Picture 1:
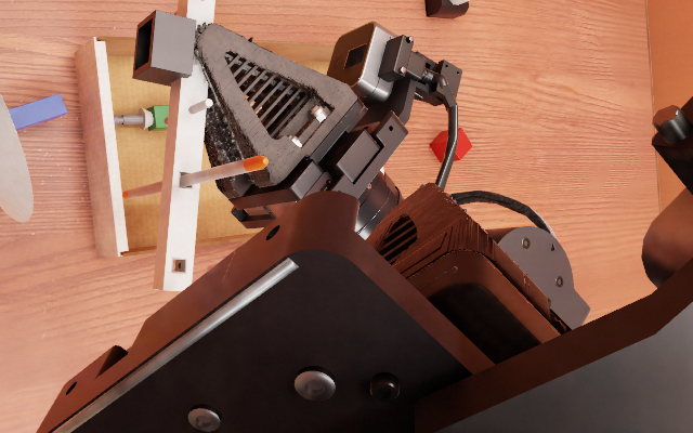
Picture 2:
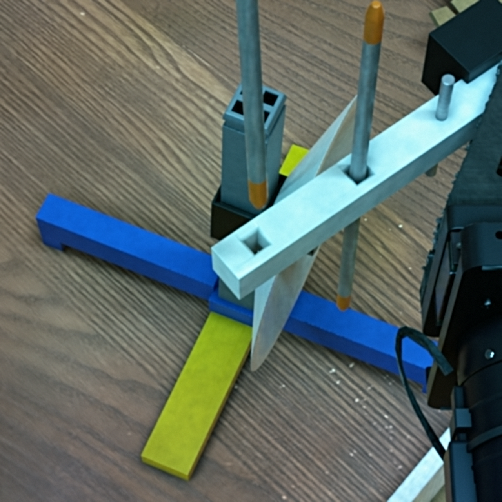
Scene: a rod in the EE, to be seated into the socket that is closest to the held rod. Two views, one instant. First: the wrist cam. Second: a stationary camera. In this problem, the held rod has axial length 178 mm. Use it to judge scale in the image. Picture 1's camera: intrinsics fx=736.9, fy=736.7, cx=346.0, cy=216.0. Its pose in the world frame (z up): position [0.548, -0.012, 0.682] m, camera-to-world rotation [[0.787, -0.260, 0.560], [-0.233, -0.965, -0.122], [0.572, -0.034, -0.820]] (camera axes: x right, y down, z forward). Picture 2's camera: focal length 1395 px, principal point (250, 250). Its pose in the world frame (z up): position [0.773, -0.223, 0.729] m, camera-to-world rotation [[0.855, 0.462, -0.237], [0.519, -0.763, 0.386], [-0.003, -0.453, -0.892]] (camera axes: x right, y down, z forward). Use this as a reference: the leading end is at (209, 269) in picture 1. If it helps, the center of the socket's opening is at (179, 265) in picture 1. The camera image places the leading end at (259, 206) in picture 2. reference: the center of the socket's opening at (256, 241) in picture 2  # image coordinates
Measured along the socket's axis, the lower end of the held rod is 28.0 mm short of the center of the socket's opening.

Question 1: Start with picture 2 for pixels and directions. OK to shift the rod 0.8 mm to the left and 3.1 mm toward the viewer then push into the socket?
No. That move goes the wrong way. Tilt the rod's tail end 2° to the right and 7° toward the viewer, pivoting on its leading end. Move the rod 0.8 mm to the left and 3.1 mm away from the viewer. Then push it straight in.
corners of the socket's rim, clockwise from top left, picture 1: (173, 258), (185, 258), (184, 272), (172, 271)
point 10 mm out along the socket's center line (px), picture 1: (187, 265)
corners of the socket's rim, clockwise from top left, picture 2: (241, 240), (258, 228), (270, 243), (254, 254)
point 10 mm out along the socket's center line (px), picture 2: (256, 226)
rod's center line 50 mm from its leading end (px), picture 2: (252, 90)
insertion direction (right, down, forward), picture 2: [0.00, 0.45, 0.89]
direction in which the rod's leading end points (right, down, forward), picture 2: [0.04, 0.56, 0.83]
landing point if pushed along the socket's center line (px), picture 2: (259, 250)
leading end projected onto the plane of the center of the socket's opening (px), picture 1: (184, 268)
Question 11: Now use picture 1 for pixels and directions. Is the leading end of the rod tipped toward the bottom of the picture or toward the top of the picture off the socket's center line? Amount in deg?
Unclear from this view: probably between 17° up and 14° down. I'd look again from closer, or from another side.
